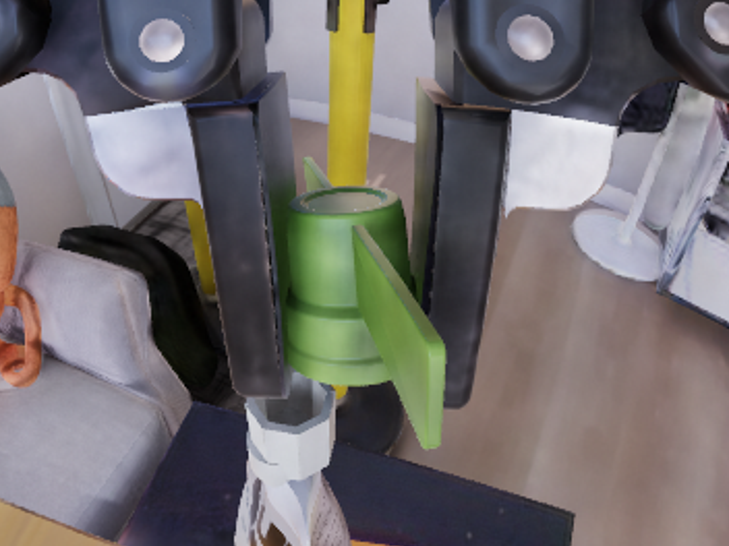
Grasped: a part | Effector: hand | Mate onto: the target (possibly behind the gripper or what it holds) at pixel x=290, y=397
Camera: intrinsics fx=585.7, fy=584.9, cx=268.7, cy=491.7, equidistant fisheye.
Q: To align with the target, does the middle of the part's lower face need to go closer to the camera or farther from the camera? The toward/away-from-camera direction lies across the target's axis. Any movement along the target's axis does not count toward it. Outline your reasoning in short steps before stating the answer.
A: Leading end at [356, 349], target at [290, 397]
Gap along the axis ≈ 7.8 mm
Pushed straight on, it lands at [353, 386]
Its miss has a component of 11.2 px farther from the camera
Scale that way ≈ 5.69 px/mm
Offset = 11.2 / 5.69 = 2.0 mm
Answer: closer

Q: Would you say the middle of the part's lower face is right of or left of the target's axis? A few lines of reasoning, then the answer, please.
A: Leading end at [356, 349], target at [290, 397]
Gap along the axis ≈ 7.8 mm
Pushed straight on, it lands at [353, 386]
Its miss has a component of 62.6 px right
Scale that way ≈ 7.28 px/mm
Offset = 62.6 / 7.28 = 8.6 mm
Answer: right

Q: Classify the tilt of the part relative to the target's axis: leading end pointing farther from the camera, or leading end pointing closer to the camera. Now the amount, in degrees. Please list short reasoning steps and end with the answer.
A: If it were straight, the part would be seen about 43° from end-on
It's seen about 60° from end-on
Its back end leans 60 - 43 = 17° farther from the camera, so its leading end points closer to the camera
Answer: 17 deg closer

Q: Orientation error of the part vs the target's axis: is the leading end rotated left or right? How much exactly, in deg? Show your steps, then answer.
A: Leading end at [356, 349]
20 mm back along its center line: [341, 197]
If it were straight, that would be at [364, 221]
The difference has a component of 19.4 px left
At about 9.34 px/mm, that's 19.4 / 9.34 = 2.1 mm
Its back end leans asin(2.1 / 20) = 6° that way, so its leading end points right
Answer: 6 deg right

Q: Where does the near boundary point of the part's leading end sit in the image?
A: [357, 388]

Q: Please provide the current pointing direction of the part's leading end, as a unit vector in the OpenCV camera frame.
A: [0.15, 0.72, 0.68]
